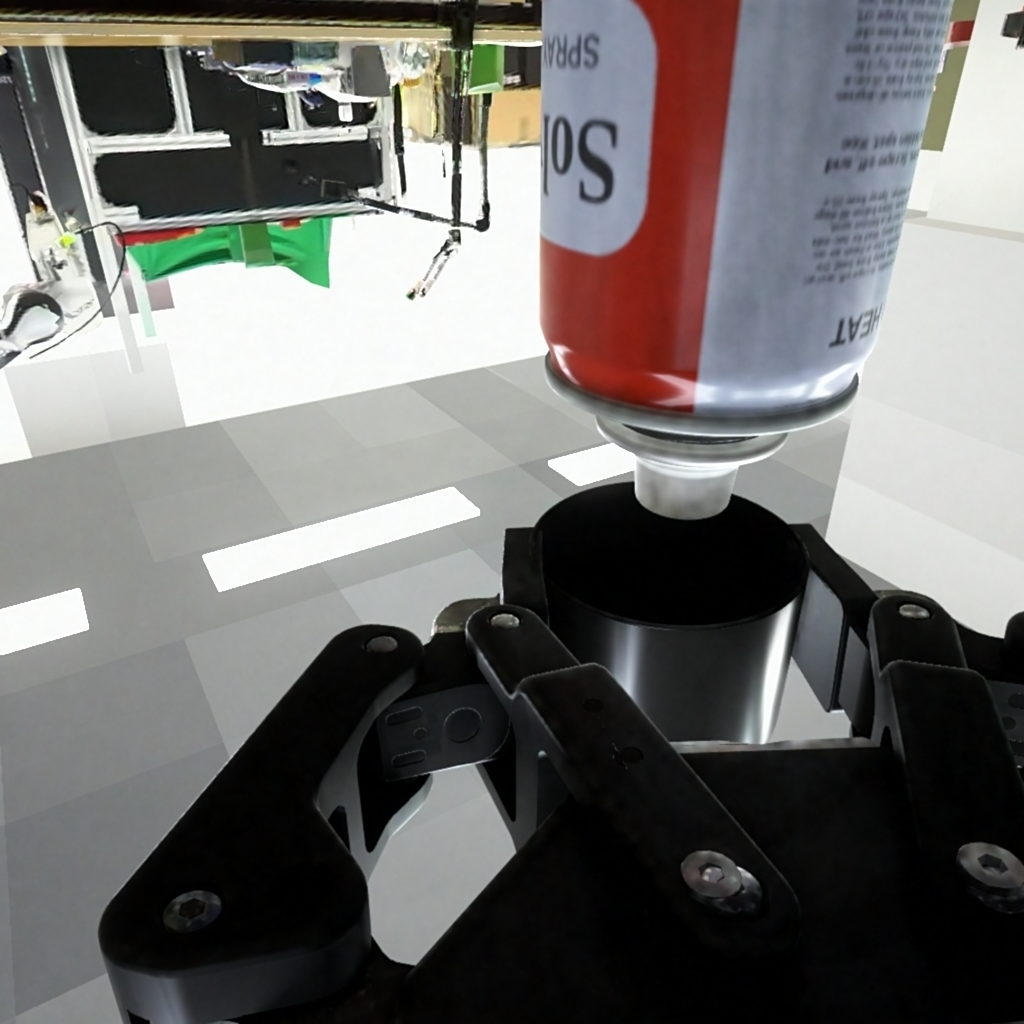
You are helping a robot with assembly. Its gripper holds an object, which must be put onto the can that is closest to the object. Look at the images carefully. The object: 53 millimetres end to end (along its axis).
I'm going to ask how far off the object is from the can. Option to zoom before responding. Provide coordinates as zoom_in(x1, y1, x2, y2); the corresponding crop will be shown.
zoom_in(420, 410, 880, 870)
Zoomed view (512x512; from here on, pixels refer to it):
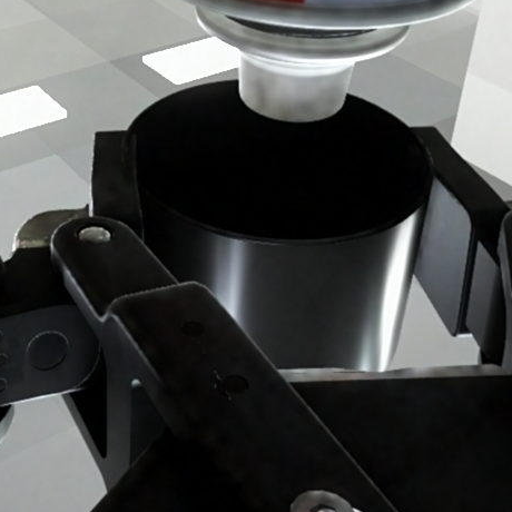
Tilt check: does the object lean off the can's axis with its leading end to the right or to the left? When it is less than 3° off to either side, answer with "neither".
neither
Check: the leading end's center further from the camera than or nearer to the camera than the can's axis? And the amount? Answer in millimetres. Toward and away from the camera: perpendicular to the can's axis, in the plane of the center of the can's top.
3.9 mm further
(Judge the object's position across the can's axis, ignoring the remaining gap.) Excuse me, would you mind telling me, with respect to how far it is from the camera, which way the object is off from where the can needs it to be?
Too far from the camera
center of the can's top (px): [291, 99]
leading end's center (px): [274, 148]
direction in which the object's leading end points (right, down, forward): [-0.02, -0.87, -0.50]
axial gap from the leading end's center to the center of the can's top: 12.0 mm
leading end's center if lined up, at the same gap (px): [284, 161]
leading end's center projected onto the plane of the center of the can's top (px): [280, 86]
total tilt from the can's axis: 0.9°
